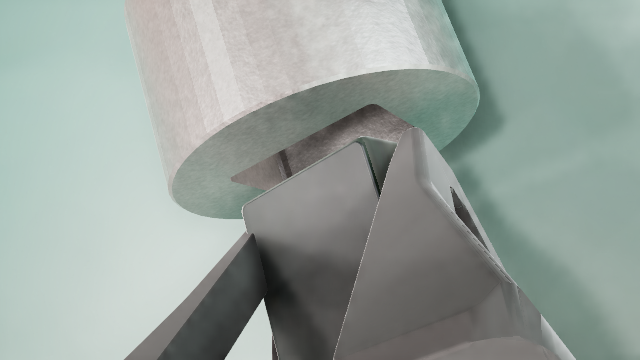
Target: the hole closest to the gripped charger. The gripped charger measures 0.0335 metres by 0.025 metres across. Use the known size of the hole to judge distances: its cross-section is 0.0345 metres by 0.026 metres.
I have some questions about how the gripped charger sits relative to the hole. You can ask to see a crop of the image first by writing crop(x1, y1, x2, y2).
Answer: crop(200, 10, 530, 340)
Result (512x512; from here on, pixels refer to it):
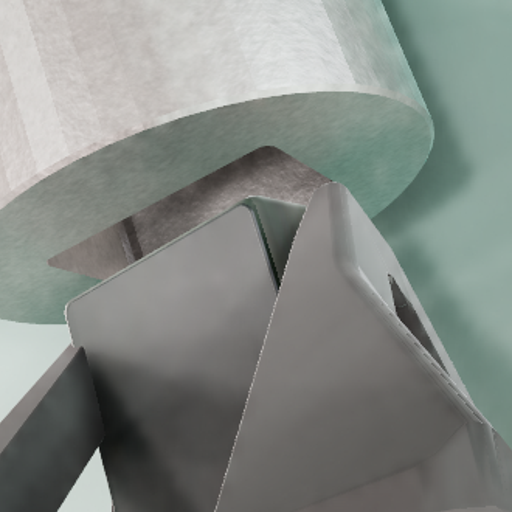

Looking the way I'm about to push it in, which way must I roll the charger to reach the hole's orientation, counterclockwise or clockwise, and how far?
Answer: Clockwise, 11.6°.

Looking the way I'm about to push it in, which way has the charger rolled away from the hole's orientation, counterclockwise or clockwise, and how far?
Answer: Counterclockwise, 11.6°.

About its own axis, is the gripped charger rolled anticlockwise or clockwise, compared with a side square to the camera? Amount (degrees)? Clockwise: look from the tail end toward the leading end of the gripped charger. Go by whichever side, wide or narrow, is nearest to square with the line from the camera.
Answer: anticlockwise, 34.8°

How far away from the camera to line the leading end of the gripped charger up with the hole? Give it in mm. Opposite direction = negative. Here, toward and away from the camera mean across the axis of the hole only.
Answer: 3

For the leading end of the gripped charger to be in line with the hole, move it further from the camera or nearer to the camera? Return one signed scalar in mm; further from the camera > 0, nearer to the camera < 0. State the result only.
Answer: 3

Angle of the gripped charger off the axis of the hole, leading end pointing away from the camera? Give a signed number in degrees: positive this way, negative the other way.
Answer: -0.4

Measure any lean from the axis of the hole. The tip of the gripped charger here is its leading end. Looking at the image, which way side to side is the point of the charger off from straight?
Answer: Right

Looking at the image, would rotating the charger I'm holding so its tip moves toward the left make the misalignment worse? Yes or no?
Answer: No

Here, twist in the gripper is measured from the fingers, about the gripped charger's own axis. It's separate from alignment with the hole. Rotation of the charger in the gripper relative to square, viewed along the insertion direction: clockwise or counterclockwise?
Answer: Counterclockwise
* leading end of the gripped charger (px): (210, 257)
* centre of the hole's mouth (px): (198, 225)
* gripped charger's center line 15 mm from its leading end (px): (243, 366)
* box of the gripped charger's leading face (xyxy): [56, 187, 364, 311]
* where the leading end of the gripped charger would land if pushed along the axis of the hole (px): (197, 218)
